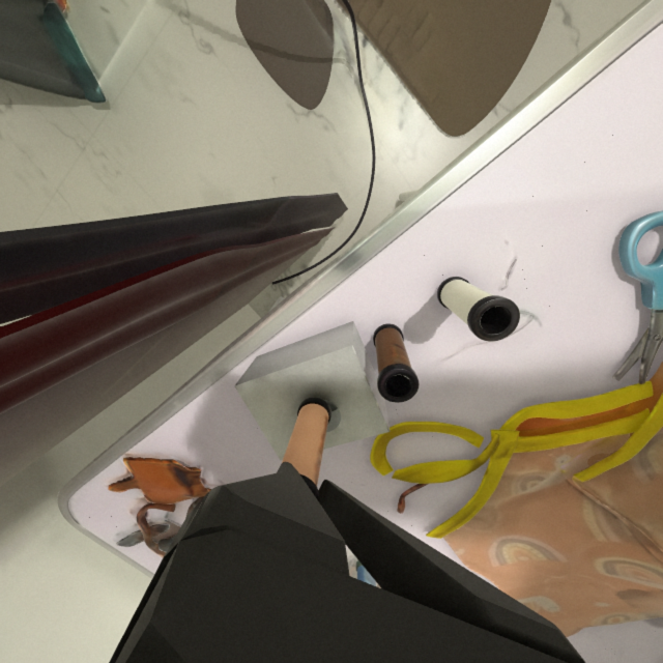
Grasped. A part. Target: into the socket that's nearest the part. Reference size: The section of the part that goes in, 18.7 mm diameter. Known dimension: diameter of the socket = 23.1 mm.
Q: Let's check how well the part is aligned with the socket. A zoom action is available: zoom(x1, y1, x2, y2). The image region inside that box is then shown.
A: zoom(250, 380, 390, 520)
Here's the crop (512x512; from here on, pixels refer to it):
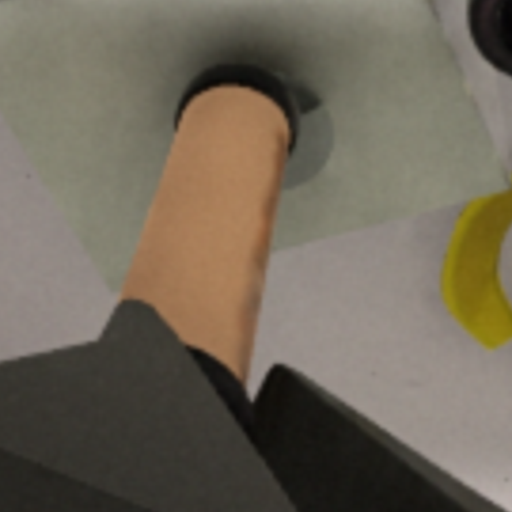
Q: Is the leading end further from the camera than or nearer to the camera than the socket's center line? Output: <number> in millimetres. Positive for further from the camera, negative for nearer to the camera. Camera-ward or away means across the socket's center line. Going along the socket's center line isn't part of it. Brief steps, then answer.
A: Leading end at (239, 112), socket at (260, 132)
Gap along the axis ≈ 0.4 mm
Pushed straight in, it lands at (239, 110)
Its miss has a component of 17.3 px nearer to the camera
Scale that way ≈ 5.29 px/mm
Offset = 17.3 / 5.29 = 3.3 mm
Answer: -3.3
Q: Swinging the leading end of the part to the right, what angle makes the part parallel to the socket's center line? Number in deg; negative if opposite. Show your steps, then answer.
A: Leading end at (239, 112)
30 mm back along its center line: (206, 262)
If it were straight, that would be at (205, 264)
The difference has a component of 0.9 px to the right
At about 8.01 px/mm, that's 0.9 / 8.01 = 0.1 mm
Its rear end leans asin(0.1 / 30) = 0° that way
Answer: 0
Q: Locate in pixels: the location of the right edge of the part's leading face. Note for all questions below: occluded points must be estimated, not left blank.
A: (299, 124)
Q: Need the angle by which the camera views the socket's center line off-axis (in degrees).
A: 39
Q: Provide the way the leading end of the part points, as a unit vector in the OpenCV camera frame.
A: [0.08, -0.36, 0.93]
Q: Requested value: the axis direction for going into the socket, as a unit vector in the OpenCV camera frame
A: [0.09, -0.37, 0.93]
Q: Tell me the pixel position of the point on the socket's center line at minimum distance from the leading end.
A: (259, 134)
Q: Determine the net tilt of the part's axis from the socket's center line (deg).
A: 1
